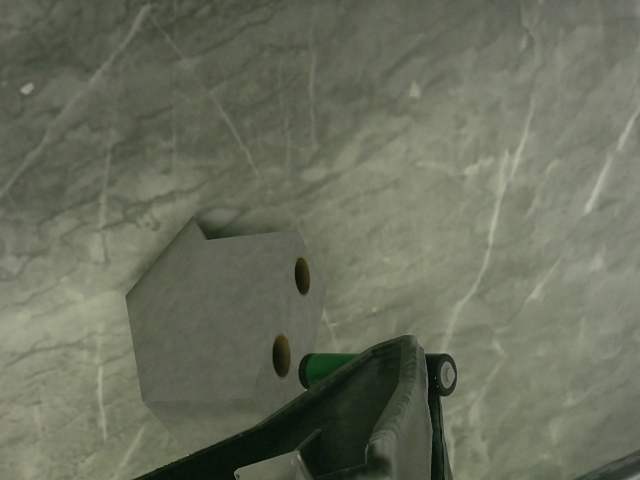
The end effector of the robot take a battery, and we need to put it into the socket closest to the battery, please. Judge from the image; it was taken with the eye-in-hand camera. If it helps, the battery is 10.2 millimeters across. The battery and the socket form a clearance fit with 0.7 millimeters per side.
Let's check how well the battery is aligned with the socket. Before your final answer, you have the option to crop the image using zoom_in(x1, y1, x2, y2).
zoom_in(250, 320, 370, 440)
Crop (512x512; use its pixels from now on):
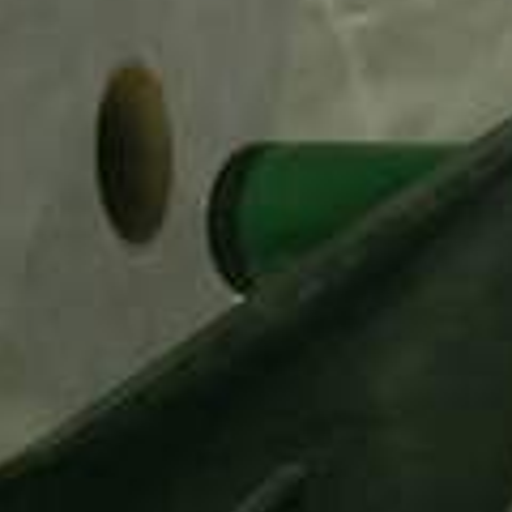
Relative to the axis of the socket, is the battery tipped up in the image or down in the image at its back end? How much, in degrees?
down, 3°
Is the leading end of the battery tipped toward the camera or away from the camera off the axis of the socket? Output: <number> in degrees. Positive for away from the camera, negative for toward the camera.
17
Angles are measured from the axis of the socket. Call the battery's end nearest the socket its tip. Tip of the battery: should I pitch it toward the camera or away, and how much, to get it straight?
Toward, 17°
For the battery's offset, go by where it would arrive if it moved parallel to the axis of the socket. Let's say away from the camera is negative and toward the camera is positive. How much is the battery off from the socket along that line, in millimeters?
+2 mm
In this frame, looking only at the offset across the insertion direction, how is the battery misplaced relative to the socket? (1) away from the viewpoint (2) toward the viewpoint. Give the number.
2
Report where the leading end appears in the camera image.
(250, 220)
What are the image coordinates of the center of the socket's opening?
(135, 155)
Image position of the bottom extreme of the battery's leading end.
(251, 301)
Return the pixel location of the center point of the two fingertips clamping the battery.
(508, 263)
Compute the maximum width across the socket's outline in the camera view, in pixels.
179 px
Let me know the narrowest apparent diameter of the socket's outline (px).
74 px
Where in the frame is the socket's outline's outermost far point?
(171, 154)
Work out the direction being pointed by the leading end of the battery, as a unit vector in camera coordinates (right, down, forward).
[-0.77, 0.09, 0.63]
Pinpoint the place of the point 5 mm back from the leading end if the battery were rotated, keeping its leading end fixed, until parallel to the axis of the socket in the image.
(322, 217)
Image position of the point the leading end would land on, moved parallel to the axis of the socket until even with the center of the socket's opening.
(123, 225)
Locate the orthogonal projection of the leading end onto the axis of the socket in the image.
(260, 149)
